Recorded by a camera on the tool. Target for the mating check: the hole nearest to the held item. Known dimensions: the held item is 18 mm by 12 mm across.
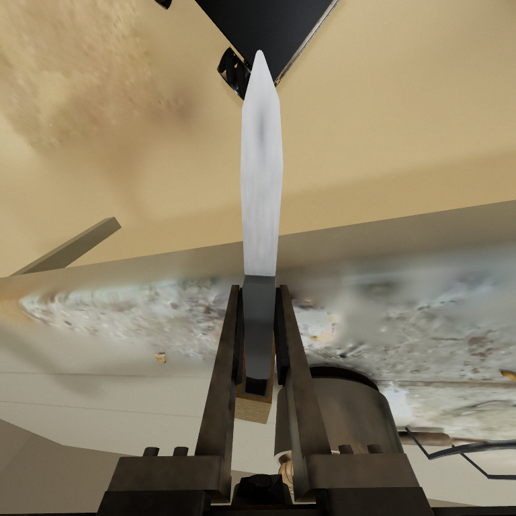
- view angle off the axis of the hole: 22°
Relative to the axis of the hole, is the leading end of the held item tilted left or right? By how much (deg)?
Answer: right, 4°
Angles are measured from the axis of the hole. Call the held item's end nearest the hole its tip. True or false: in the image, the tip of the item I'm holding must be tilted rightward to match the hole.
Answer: False
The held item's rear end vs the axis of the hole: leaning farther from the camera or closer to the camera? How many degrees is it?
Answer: closer, 1°
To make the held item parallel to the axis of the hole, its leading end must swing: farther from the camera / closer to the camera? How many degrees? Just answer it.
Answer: closer, 1°
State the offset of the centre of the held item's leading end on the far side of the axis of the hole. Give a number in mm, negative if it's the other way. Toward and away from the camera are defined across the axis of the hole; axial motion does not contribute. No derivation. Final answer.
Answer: -2.9
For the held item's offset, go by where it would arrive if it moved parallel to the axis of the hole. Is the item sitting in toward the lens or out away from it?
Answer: in
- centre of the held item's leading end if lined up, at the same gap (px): (258, 367)
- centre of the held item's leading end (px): (258, 370)
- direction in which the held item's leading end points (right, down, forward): [0.00, 0.80, 0.60]
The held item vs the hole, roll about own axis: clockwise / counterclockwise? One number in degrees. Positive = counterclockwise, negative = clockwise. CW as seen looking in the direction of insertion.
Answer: 3
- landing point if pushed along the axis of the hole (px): (255, 389)
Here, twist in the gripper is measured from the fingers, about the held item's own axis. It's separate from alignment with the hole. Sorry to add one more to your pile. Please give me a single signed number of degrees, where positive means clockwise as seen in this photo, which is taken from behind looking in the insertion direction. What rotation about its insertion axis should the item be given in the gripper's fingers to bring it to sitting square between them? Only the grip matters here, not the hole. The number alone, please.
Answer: -5
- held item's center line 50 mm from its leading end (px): (259, 332)
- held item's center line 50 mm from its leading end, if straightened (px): (264, 332)
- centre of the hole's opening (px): (255, 385)
